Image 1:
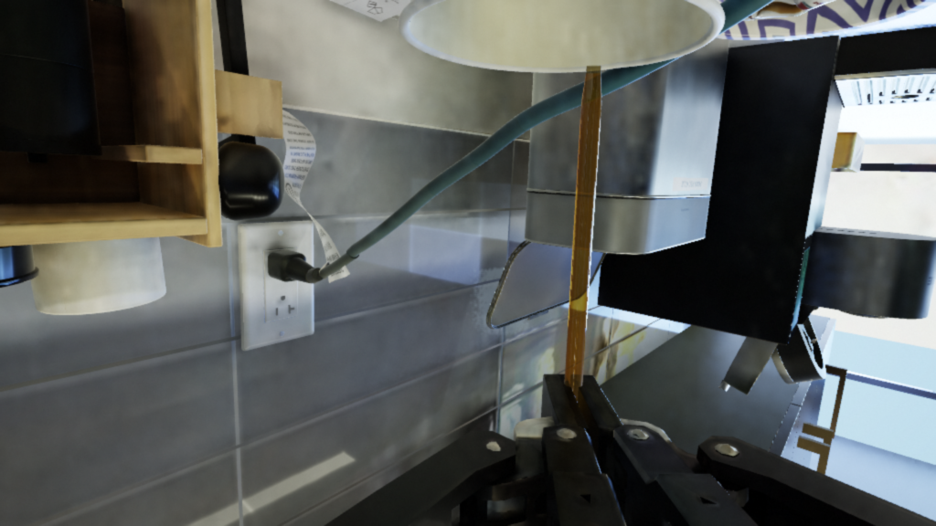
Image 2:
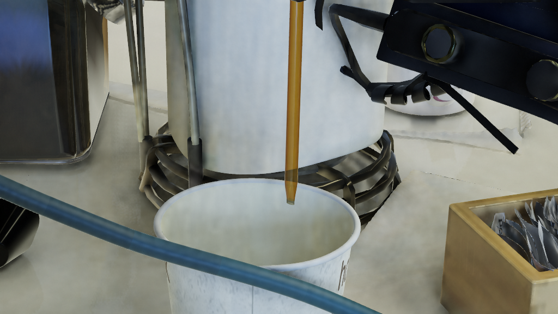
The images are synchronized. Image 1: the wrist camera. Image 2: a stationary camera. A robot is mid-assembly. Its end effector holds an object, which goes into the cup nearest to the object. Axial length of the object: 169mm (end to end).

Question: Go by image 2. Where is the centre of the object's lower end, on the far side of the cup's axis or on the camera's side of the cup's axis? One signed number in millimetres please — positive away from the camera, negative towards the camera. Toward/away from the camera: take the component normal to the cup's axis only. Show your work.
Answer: Image 2: leading end at (290, 203), cup at (257, 220)
Image 1: leading end at (593, 65), cup at (552, 40)
Let g be the gap along the axis, d the offset away from image 2's camera, and s the offset to the right in image 2
s ≈ 14.1 mm
In image 2 it looks 7.4 mm out along the axis: 0.9 g + 0.44 d - 0.01 s = 7.4
In image 1 it looks 6.4 mm out along the axis: 0.97 g - 0.2 d - 0.15 s = 6.4
Solving: g = 8.7 mm, d = -0.6 mm
Final answer: -0.6

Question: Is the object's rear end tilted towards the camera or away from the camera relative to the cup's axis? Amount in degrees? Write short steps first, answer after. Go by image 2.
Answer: If it were straight, the object would be seen about 64° from end-on
It's seen about 63° from end-on
Its rear end leans 64 - 63 = 1° towards the camera, so its leading end points away from the camera
Final answer: 1 degree towards

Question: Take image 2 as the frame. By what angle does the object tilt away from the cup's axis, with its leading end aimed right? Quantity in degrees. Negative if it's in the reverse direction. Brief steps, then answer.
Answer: Leading end at (290, 203)
50 mm back along its center line: (293, 96)
If it were straight, that would be at (293, 94)
The difference has a component of 0.2 px right
At about 2.41 px/mm, that's 0.2 / 2.41 = 0.1 mm
Its rear end leans asin(0.1 / 50) = 0° that way
Final answer: 0
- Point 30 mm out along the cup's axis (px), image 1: (545, 145)
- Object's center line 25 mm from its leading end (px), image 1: (587, 158)
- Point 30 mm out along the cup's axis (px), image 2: (258, 156)
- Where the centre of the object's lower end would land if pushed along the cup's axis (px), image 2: (289, 221)
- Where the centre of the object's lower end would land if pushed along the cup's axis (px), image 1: (596, 32)

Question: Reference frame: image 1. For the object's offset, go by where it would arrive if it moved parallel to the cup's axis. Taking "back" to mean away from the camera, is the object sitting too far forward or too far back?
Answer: too far forward

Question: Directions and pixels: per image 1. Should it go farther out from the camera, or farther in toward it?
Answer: Farther out from the camera, 7.3 mm.
